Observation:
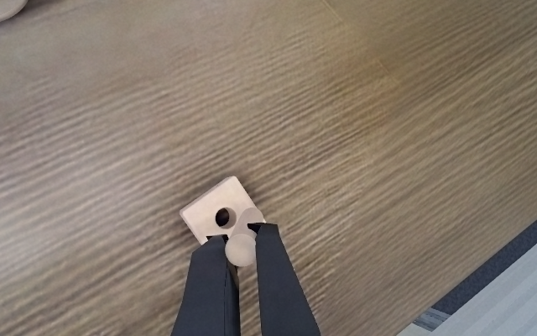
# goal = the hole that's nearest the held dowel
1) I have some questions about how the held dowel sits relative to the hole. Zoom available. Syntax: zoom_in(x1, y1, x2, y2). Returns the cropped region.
zoom_in(190, 140, 320, 270)
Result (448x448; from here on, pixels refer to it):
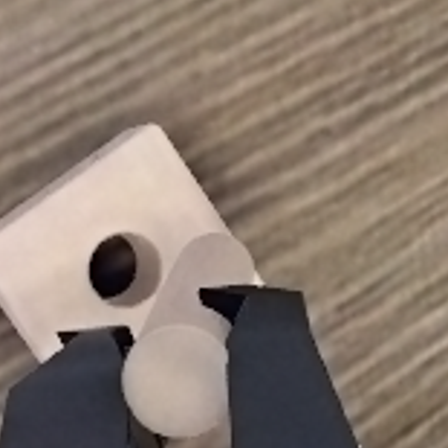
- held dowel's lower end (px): (214, 272)
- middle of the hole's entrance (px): (125, 269)
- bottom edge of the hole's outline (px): (125, 308)
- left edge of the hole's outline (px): (88, 270)
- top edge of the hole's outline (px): (126, 231)
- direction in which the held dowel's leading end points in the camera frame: [0.02, -0.03, 1.00]
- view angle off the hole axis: 12°
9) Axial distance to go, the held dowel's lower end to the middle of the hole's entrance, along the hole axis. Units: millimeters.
Hard to tell from nearly end-on: about 23 to 43 mm. A side view would help.
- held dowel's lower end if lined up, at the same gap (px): (184, 283)
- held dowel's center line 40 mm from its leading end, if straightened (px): (339, 294)
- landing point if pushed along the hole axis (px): (151, 260)
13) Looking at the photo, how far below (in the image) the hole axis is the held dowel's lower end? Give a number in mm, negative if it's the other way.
-1
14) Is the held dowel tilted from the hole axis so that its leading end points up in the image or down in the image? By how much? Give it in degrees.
up, 6°
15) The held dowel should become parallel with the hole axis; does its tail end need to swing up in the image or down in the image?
up
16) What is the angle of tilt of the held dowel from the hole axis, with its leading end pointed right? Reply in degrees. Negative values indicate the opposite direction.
19
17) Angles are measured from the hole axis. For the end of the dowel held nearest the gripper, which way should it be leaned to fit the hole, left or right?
right
